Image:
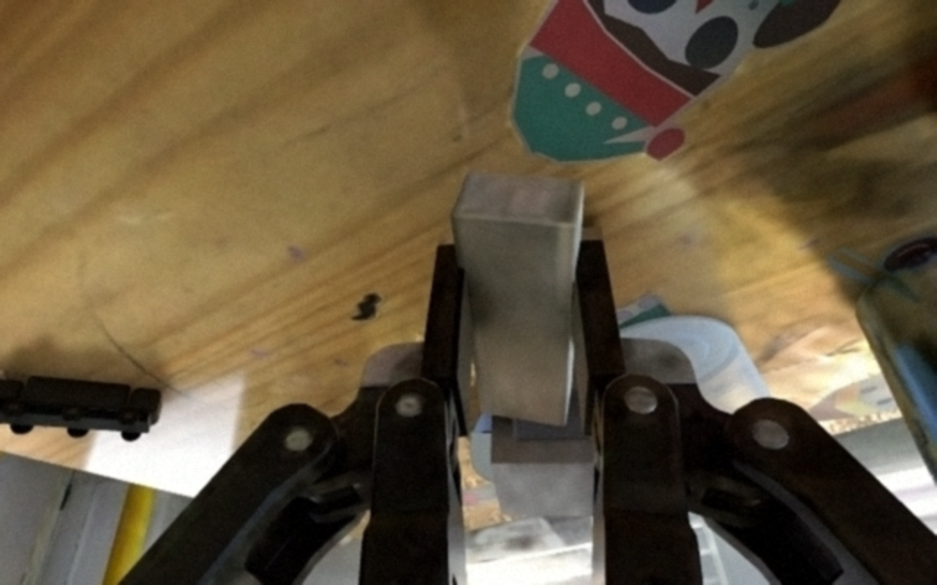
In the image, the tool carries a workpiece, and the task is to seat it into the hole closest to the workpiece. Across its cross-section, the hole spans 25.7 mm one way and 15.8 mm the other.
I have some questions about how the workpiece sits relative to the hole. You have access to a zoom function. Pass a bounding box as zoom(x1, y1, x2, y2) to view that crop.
zoom(360, 200, 700, 540)
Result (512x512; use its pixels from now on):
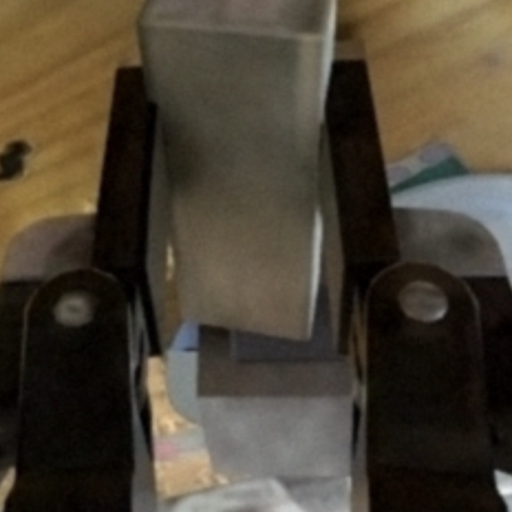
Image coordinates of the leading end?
[251, 299]
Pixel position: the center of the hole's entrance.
[296, 322]
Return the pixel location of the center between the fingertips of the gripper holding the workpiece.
[241, 109]
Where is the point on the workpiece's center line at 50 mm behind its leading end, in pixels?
[243, 125]
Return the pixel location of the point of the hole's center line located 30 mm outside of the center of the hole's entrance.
[299, 247]
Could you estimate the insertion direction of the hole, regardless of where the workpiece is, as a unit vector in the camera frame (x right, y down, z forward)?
[0.11, 0.59, 0.80]
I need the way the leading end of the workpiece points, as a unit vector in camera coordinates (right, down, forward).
[0.10, 0.67, 0.74]
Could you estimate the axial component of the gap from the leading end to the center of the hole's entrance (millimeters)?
4.1 mm
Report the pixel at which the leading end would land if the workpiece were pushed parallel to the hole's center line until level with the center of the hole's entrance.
[251, 308]
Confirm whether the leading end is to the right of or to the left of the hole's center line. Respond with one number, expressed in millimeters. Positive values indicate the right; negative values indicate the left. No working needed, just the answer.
-8.7
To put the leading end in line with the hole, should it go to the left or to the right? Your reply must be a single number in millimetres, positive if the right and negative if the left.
8.7
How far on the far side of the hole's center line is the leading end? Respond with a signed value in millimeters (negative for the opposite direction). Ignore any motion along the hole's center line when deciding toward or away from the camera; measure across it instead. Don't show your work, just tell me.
2.9
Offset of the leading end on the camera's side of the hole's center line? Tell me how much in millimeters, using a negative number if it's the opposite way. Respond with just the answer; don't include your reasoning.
-2.9
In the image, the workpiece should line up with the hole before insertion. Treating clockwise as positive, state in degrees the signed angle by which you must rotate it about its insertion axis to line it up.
-11°
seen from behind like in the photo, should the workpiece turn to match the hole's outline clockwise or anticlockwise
anticlockwise
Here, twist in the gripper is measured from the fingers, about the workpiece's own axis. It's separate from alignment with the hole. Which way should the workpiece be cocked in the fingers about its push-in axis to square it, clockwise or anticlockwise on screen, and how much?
anticlockwise, 11°
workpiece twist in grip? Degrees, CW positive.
+11°
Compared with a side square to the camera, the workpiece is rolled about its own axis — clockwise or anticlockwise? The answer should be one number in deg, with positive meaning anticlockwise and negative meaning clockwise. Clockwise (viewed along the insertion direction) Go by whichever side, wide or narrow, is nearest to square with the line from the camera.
-12
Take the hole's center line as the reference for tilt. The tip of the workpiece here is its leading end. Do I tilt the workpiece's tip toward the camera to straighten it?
No.
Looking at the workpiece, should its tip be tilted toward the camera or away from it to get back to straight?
away
